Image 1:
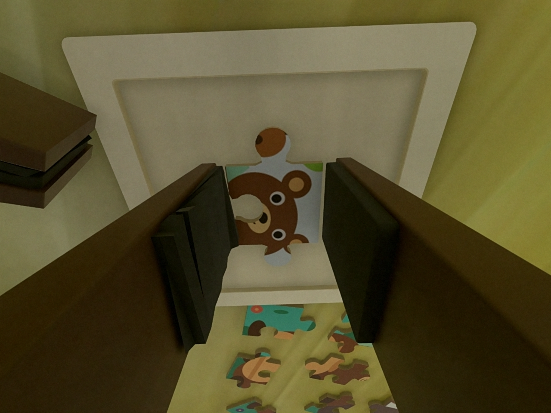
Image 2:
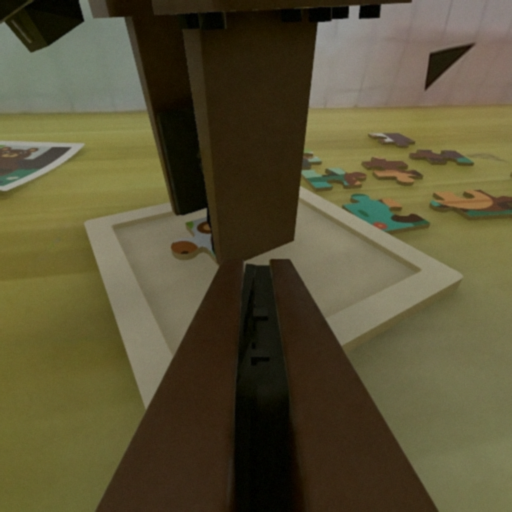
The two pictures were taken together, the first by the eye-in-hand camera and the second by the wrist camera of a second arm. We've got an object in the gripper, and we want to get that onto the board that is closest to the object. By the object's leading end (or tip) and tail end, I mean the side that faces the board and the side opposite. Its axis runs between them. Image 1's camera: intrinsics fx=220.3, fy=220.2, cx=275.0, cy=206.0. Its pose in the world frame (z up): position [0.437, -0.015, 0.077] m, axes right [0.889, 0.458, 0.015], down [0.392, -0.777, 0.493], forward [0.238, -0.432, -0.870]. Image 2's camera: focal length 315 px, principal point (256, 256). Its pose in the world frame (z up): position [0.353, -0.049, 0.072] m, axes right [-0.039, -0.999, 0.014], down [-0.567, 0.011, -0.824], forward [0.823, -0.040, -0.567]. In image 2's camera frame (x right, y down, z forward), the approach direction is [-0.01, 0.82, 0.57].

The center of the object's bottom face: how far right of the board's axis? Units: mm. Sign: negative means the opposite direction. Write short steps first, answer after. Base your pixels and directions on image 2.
Leading end at (237, 234), board at (252, 250)
Gap along the axis ≈ 9.0 mm
Pushed straight on, it lands at (237, 254)
Its miss has a component of 14.6 px left
Scale that way ≈ 2.55 px/mm
Offset = 14.6 / 2.55 = 5.7 mm
Final answer: -5.7
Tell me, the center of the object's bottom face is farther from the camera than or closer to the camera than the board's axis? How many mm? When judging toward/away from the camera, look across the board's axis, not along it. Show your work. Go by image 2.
Image 2: leading end at (237, 234), board at (252, 250)
Image 1: leading end at (275, 204), board at (274, 207)
Let g be the gap along the axis, d the offset away from image 2's camera, and s the offset to the right in image 2
s ≈ -5.7 mm
In image 2 it looks 5.8 mm out along the axis: 0.83 g + 0.55 d + 0.02 s = 5.8
In image 1 it looks 0.3 mm across the axis (right is positive): 0.88 d - 0.48 s = 0.3
Solving: g = 9.0 mm, d = -2.8 mm
Final answer: 2.8 mm closer
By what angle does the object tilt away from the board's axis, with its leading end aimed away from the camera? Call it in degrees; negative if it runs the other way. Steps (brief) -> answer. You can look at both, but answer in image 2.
If it were straight, the object would be seen about 59° from end-on
It's seen about 58° from end-on
Its tail end leans 59 - 58 = 1° closer to the camera, so its leading end points farther from the camera
Final answer: +1
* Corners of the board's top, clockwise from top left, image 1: (115, 79), (424, 68), (369, 283), (186, 290)
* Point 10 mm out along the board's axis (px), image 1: (275, 222)
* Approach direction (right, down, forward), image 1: [-0.02, -0.49, 0.87]
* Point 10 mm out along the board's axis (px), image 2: (252, 228)
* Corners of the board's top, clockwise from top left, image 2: (112, 230), (280, 190), (421, 275), (187, 391)
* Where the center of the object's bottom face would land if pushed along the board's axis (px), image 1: (275, 193)
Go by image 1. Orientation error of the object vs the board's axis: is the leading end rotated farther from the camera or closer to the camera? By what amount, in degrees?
2° farther
